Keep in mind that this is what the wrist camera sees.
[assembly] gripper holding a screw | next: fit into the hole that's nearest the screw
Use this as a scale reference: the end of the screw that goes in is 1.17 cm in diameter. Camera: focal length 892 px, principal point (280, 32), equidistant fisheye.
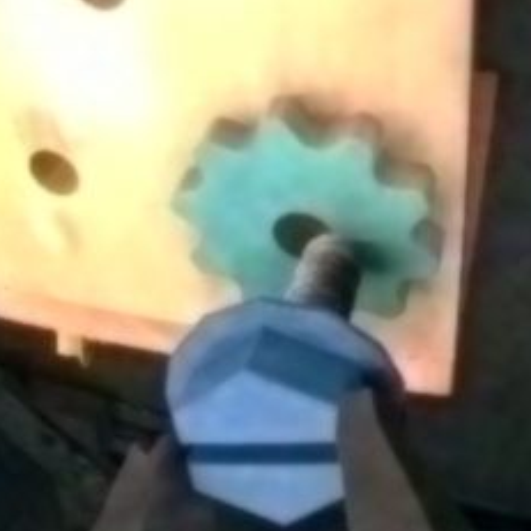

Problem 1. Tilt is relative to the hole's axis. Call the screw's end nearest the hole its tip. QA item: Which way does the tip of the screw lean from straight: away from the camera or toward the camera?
The tip leans 16.5° away from the camera.
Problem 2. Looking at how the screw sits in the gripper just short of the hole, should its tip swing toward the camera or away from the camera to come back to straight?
Its tip should swing 16.5° toward the camera.
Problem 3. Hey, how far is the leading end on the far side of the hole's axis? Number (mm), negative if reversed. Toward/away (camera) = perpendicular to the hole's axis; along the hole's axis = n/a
0.1
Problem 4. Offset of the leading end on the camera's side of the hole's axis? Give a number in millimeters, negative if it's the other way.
-0.1
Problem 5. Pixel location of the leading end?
(331, 257)
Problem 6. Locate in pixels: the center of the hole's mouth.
(303, 237)
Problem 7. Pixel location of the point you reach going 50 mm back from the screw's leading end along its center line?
(275, 415)
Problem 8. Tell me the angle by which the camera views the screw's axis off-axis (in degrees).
28.5°
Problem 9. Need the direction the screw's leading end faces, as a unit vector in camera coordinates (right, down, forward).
[0.21, -0.22, 0.95]
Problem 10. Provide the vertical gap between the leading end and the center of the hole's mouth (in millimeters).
2.5 mm
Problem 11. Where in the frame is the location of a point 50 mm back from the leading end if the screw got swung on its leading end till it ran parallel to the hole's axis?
(257, 474)
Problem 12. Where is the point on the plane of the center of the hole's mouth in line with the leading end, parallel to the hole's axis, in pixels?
(334, 248)
